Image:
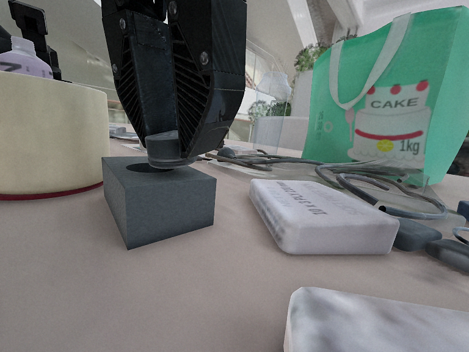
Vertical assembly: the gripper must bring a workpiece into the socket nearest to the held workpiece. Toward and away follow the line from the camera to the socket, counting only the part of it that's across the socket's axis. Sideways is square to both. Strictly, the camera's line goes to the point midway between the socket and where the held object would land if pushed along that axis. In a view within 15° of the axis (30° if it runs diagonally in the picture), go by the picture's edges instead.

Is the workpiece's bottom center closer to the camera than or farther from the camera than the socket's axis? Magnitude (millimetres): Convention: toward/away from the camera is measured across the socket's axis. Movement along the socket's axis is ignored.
Can't tell exactly from this view: somewhere between 20.0 mm closer and 6.0 mm closer. I'd look again from closer, or from another side.

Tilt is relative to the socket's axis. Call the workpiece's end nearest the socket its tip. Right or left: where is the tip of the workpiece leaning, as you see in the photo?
right

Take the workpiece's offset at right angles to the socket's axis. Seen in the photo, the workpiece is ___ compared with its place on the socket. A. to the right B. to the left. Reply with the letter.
A

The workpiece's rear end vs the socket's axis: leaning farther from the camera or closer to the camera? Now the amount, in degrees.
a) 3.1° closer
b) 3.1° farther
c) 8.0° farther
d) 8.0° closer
d

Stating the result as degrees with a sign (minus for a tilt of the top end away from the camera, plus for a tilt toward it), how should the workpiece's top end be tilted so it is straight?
-8.0°
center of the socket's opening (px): (151, 167)
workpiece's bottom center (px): (173, 160)
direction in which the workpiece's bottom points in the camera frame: [0.01, 0.91, 0.42]
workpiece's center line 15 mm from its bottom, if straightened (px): (174, 137)
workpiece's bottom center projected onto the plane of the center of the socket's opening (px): (173, 172)
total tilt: 12.1°
